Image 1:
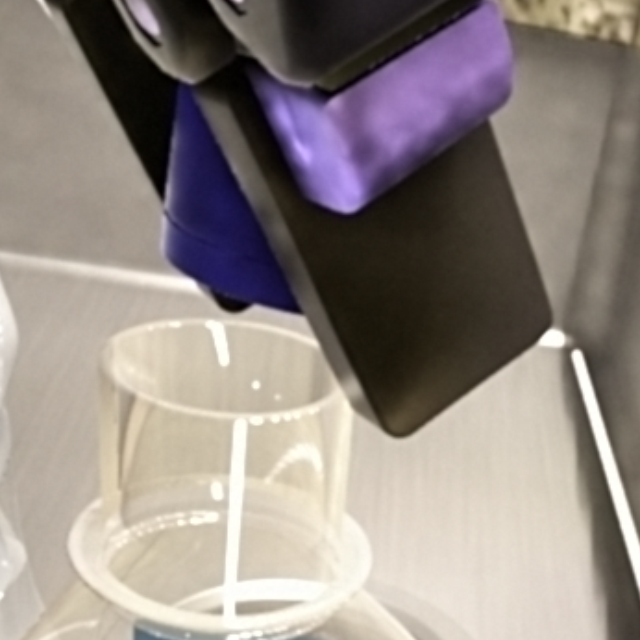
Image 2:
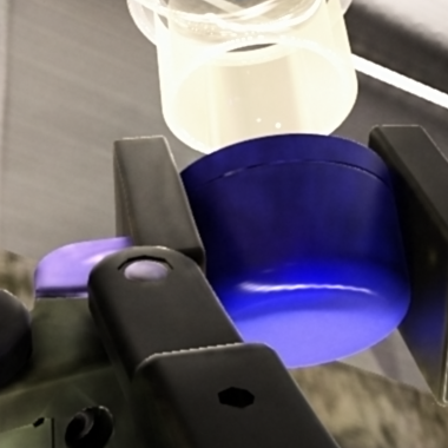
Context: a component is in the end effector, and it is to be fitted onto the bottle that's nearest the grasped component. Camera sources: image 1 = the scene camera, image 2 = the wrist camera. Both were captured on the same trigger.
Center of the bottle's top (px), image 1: (229,367)
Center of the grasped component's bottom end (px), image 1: (312,276)
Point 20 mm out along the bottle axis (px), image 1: (235,164)
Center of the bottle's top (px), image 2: (259,99)
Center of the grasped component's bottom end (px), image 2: (274,193)
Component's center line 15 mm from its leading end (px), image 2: (291,295)
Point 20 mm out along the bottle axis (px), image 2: (277,225)
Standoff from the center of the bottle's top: 7.9 mm
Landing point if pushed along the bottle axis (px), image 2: (267,147)
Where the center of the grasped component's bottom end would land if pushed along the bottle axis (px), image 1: (307,349)
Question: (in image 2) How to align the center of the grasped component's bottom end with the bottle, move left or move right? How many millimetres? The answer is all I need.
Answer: Left, 0.2 mm
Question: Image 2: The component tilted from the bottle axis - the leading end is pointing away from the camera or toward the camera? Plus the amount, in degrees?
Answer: Toward, 6°
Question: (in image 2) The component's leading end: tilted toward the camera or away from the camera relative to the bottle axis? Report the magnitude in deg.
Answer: Toward, 6°
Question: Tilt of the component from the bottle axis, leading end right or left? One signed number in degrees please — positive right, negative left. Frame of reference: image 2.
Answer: -1
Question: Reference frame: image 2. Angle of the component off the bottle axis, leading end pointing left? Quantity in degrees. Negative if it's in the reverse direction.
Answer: 1
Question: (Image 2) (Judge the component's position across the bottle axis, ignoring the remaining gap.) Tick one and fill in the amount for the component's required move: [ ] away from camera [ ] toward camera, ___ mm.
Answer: Toward camera, 10.3 mm
